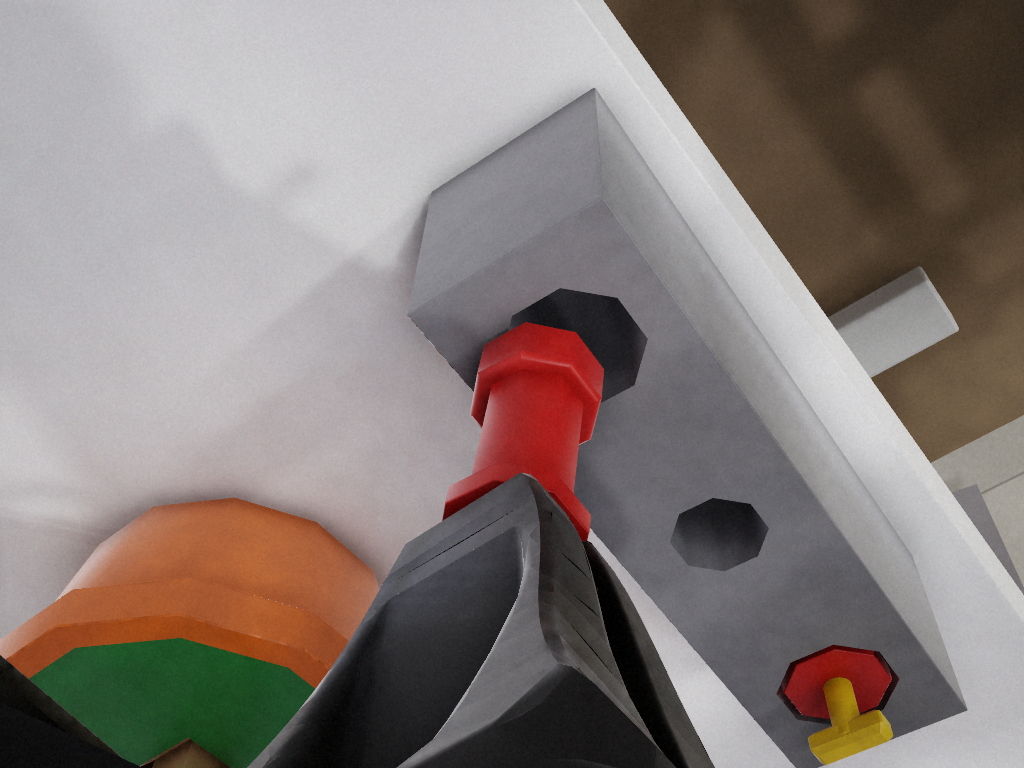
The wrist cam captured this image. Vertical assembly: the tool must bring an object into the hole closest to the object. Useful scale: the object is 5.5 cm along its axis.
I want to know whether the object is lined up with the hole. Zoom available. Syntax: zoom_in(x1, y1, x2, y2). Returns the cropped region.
zoom_in(410, 200, 740, 530)
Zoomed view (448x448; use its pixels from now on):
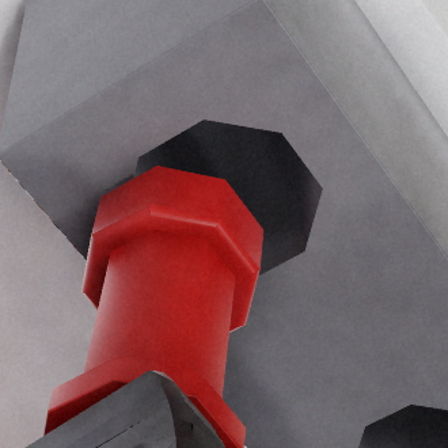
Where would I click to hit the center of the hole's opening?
[223, 205]
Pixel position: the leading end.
[176, 236]
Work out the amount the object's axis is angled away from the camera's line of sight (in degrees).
34 degrees
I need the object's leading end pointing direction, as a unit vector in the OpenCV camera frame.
[0.11, -0.55, 0.83]
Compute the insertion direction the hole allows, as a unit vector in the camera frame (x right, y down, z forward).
[0.03, -0.57, 0.82]
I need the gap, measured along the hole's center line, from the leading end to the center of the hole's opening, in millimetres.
1.3 mm
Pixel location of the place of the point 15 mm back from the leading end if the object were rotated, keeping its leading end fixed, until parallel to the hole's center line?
[175, 313]
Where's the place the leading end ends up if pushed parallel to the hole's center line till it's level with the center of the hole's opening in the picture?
[177, 230]
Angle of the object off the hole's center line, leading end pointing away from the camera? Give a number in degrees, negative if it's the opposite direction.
1
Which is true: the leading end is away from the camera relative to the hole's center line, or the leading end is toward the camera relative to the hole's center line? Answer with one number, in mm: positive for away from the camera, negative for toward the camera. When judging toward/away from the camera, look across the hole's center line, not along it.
3.5
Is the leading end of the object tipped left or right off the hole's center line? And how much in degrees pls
right, 5 degrees
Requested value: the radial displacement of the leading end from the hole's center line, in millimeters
6.4 mm
